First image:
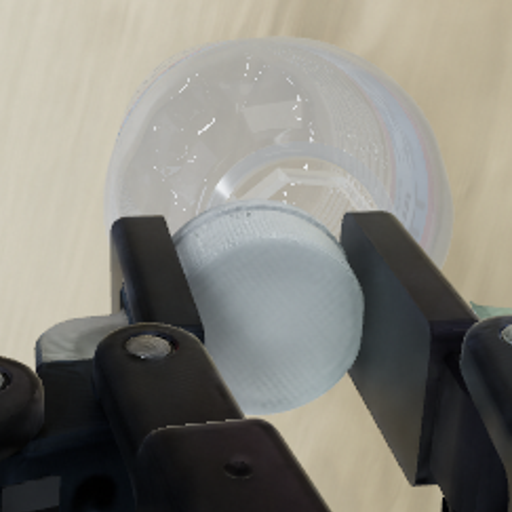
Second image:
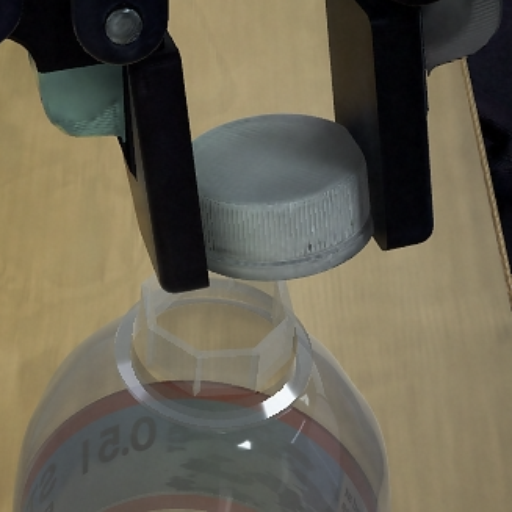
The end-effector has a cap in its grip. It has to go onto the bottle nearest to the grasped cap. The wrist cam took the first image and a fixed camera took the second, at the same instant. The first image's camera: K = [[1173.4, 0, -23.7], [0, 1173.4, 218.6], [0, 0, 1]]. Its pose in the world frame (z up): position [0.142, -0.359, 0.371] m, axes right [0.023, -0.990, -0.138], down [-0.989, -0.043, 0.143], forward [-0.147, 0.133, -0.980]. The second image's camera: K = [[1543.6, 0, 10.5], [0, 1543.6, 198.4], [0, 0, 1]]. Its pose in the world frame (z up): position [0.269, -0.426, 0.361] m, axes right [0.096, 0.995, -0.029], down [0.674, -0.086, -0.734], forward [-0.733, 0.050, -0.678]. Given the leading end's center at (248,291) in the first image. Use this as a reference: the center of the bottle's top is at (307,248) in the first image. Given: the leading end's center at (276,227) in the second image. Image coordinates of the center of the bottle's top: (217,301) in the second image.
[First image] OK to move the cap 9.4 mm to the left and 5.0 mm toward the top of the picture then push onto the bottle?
Not yet. That move goes the wrong way. Swing the cap's back end 6.4 deg to the left and 13.4 deg toward the top of the picture, pivoting on its leading end. Move the cap 9.4 mm to the right and 5.0 mm toward the top of the picture. Then guide it straight on.
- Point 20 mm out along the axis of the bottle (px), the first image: (328,272)
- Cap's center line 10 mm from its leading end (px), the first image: (262,322)
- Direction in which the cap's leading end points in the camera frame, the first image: [0.02, -0.37, 0.93]
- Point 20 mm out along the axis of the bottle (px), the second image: (226,204)
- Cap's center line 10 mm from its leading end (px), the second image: (270,169)
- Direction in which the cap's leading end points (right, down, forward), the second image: [0.17, 0.85, 0.49]
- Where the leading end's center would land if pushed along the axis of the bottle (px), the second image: (270,271)
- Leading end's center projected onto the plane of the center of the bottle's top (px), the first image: (242,279)
